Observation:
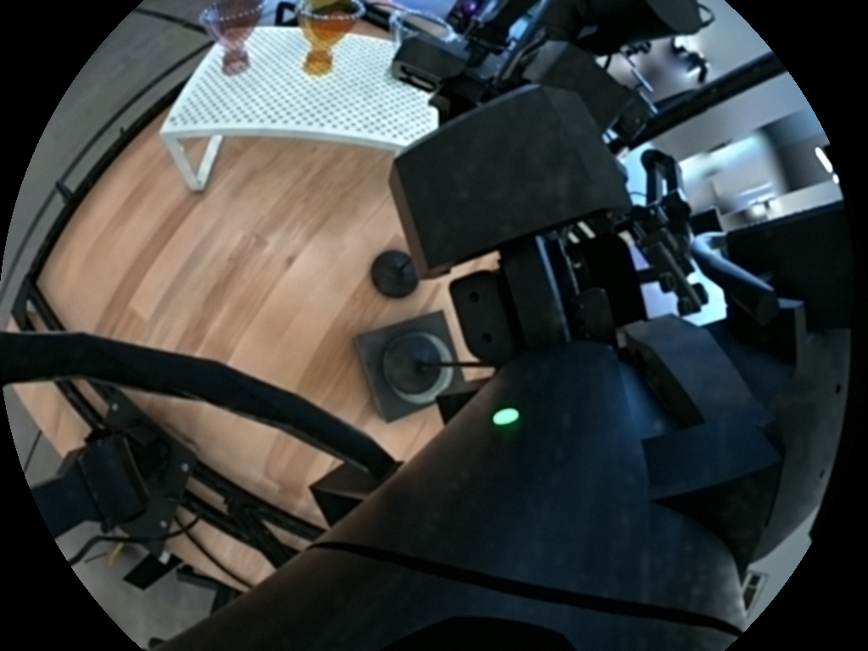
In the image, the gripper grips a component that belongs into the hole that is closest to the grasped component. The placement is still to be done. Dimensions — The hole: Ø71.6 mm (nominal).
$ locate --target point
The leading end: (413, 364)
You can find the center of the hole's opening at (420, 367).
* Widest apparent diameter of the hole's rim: 59 px
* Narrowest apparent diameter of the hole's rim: 56 px
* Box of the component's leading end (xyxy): [384, 334, 440, 395]
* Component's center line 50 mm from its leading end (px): (432, 364)
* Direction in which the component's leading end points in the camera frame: [-0.44, 0.11, 0.89]
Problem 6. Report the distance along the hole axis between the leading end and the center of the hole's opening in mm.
Hard to tell at this size: about 0 to 25 mm. A closer look would help.
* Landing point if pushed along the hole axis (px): (408, 364)
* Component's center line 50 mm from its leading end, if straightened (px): (430, 364)
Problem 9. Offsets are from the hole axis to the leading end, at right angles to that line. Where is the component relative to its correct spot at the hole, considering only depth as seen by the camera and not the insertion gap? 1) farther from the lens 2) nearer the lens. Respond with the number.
2
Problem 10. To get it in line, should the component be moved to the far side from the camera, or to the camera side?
To the far side from the camera, 15.3 mm.
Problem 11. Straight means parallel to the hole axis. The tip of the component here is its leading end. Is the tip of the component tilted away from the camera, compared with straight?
No
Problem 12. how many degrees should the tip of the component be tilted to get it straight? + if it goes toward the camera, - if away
-3°
